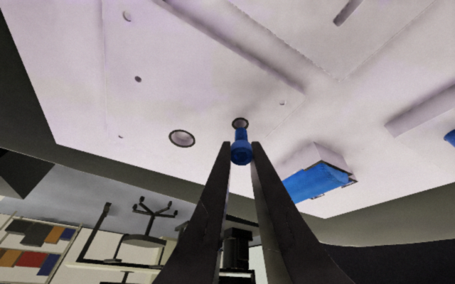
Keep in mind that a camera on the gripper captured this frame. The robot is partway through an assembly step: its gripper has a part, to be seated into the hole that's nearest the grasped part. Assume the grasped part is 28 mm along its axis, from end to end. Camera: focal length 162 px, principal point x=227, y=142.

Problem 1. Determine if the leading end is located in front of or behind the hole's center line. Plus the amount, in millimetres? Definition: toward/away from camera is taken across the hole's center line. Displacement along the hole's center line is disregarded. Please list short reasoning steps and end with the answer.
Leading end at x=240, y=132, hole at x=240, y=124
Gap along the axis ≈ 8.0 mm
Pushed straight in, it lands at x=240, y=124
Its miss has a component of 0.0 px away from the viewer
Scale that way ≈ 1.04 px/mm
Offset = 0.0 / 1.04 = 0.0 mm
=> 0.0 mm
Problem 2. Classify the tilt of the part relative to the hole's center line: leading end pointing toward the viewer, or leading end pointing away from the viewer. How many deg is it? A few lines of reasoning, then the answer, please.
If it were straight, the part would be seen about 45° from end-on
It's seen about 29° from end-on
Its rear end leans 45 - 29 = 16° toward the viewer, so its leading end points away from the viewer
=> away, 16°
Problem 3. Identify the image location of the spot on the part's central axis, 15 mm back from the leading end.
x=241, y=144
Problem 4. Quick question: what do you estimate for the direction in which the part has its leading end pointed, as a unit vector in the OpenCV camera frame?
[0.06, -0.53, 0.85]
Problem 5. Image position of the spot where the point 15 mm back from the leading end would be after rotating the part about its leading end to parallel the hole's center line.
x=241, y=149
